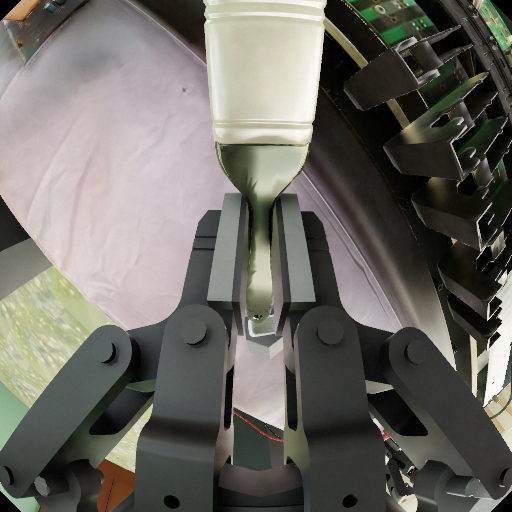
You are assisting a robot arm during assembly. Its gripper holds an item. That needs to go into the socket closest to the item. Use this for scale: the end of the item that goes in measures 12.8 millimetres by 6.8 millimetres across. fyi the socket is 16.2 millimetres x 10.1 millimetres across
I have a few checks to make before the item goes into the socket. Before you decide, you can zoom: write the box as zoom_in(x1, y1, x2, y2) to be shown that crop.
zoom_in(190, 260, 290, 360)
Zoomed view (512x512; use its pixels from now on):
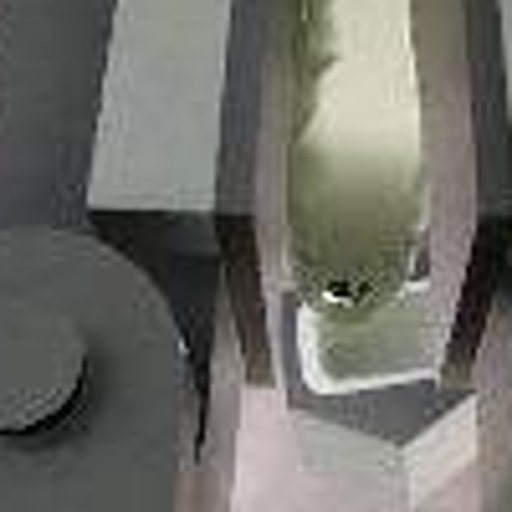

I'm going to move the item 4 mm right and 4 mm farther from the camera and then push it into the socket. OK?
No. That move goes the wrong way. Swing the item's back end 4° left and 4° farther from the camera, pivoting on its leading end. Turn it 7° counterclockwise, as seen from its back end. Shift the item 4 mm right and 4 mm closer to the camera. Then guide it straight in.
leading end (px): (347, 302)
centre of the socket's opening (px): (385, 334)
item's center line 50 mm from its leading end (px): (352, 54)
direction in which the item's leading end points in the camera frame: [0.00, 0.62, 0.79]
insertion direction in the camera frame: [0.08, 0.66, 0.74]
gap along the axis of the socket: 2 mm
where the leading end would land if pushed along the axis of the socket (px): (348, 309)
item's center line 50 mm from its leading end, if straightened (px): (302, 24)
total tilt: 6°
